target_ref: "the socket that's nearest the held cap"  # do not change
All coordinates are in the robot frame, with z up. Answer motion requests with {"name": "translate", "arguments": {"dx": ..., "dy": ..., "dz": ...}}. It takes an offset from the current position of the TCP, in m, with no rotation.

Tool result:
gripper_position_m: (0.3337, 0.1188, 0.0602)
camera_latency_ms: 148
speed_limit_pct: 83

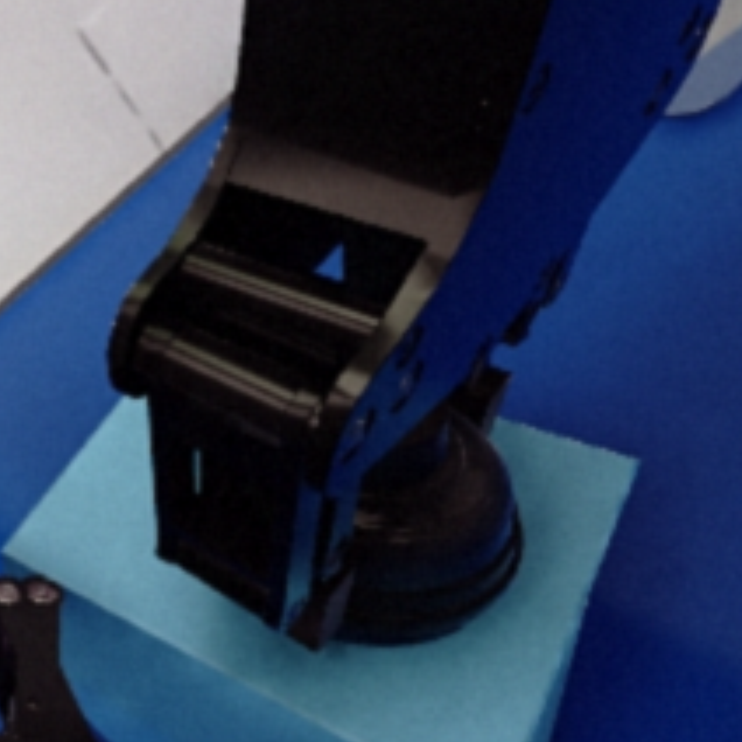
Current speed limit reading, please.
83%
